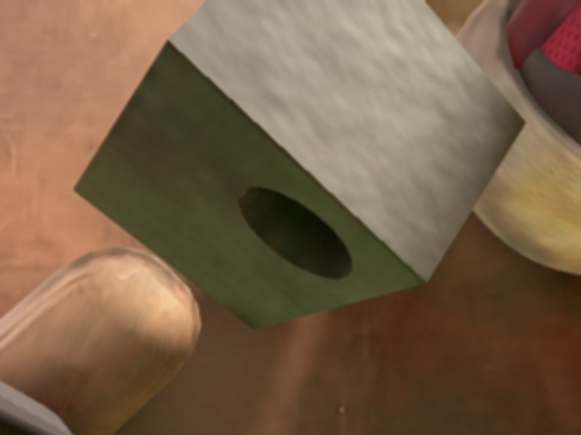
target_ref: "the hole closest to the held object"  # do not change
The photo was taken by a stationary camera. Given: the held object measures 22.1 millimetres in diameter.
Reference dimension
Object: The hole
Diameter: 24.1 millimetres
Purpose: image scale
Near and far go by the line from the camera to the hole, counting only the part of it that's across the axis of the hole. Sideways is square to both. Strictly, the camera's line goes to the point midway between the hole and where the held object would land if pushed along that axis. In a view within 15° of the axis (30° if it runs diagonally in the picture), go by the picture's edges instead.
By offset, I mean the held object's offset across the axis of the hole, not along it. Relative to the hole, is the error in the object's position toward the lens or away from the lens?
Toward the lens

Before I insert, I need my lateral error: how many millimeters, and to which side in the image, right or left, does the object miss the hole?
12 mm, left

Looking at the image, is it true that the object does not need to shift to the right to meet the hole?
No

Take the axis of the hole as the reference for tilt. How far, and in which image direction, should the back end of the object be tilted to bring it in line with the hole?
9° to the right

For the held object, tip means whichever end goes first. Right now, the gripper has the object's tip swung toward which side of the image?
Right

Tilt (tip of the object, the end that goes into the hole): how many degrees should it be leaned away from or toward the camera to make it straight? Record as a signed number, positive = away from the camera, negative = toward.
13°

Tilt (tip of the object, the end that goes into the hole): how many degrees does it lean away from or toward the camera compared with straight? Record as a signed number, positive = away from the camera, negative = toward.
-13°
